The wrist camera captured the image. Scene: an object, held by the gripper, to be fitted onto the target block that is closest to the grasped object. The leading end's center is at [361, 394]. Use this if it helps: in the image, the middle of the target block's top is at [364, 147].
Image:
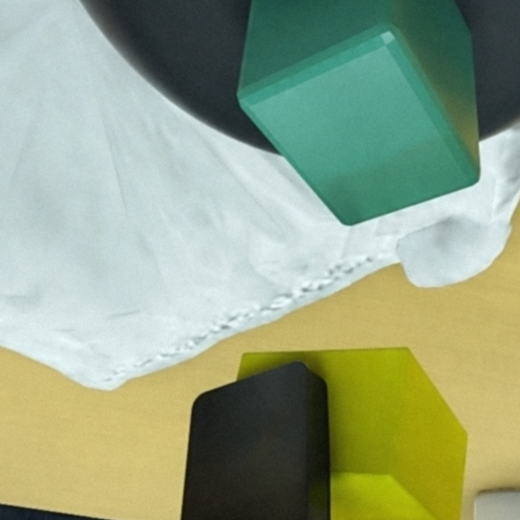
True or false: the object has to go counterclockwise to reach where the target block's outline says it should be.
True.

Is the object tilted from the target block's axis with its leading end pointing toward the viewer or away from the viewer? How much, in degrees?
4 degrees toward

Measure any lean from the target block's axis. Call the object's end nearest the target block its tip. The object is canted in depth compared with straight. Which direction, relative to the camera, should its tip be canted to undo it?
Away from the camera

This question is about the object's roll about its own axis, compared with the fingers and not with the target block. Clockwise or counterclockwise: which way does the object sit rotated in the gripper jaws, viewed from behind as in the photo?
Clockwise

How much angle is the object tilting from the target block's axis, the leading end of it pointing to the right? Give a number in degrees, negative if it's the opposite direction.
7

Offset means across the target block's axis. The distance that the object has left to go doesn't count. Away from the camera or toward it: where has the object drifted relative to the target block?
Away from it

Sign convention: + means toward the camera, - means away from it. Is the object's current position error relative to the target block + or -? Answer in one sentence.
The error is -.

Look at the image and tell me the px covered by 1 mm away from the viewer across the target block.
4.3

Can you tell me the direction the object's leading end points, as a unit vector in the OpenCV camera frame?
[0.19, -0.88, 0.43]

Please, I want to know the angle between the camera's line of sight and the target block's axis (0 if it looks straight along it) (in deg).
45

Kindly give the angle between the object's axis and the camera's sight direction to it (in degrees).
68

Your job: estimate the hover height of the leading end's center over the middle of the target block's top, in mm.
34

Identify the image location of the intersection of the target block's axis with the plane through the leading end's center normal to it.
[357, 315]

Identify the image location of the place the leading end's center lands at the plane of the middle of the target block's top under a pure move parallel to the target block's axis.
[366, 240]
